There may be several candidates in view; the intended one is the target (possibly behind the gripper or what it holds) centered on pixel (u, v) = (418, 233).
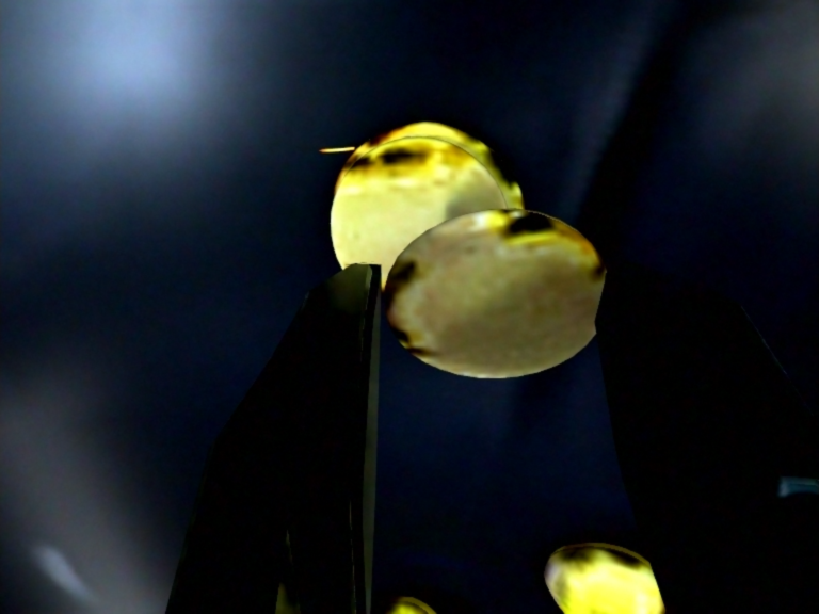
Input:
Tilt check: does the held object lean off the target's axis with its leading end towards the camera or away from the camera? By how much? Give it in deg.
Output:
towards, 12°

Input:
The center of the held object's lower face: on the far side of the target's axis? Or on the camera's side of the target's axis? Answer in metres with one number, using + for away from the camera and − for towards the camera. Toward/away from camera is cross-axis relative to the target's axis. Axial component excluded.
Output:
-0.0017

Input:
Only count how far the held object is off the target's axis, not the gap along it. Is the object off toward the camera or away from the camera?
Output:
toward the camera
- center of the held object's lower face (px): x=497, y=294
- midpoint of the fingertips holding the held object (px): x=492, y=273
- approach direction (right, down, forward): [0.09, -0.48, 0.87]
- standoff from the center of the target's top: 0.0250 m
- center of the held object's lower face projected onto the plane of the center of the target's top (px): x=494, y=231
